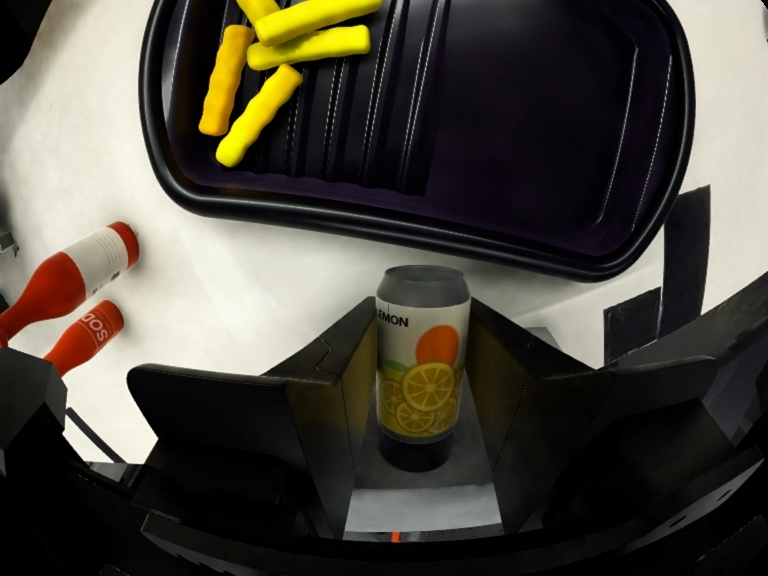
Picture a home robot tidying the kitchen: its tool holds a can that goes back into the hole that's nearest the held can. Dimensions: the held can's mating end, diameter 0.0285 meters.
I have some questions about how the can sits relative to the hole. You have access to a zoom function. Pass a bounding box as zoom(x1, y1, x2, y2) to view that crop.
zoom(240, 170, 580, 510)
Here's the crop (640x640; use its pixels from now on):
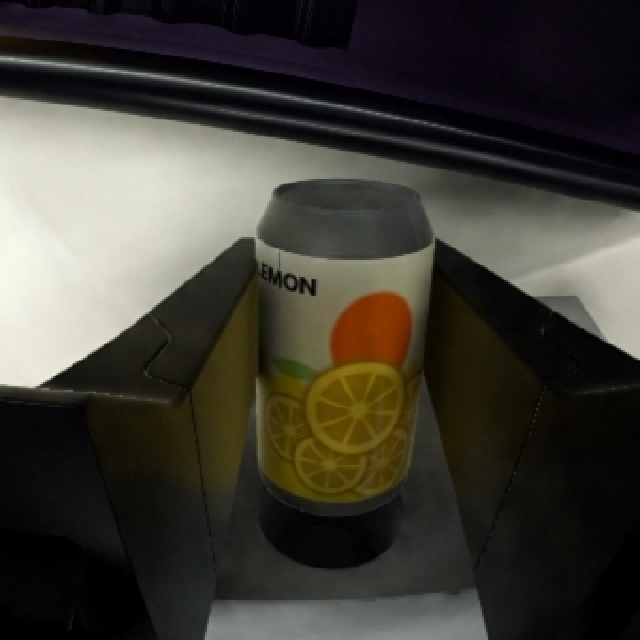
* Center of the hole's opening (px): [330, 507]
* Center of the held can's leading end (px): [333, 469]
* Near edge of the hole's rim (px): [323, 569]
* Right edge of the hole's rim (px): [405, 513]
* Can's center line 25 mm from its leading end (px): [339, 352]
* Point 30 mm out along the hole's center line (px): [343, 399]
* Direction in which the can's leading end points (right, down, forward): [0.00, 0.97, 0.25]
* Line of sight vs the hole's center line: 37°
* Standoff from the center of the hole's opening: 9.6 mm
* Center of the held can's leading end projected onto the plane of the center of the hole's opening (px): [329, 499]
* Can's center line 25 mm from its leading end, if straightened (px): [343, 371]
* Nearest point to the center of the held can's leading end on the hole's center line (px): [334, 477]

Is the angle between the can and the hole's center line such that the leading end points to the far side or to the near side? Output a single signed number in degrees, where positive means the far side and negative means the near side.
-12

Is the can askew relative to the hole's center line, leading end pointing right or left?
Right

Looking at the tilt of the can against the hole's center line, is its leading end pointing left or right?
Right

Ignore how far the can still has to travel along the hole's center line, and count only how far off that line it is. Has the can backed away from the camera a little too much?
Yes

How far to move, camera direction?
1.8 mm toward the camera.
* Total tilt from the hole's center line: 13°
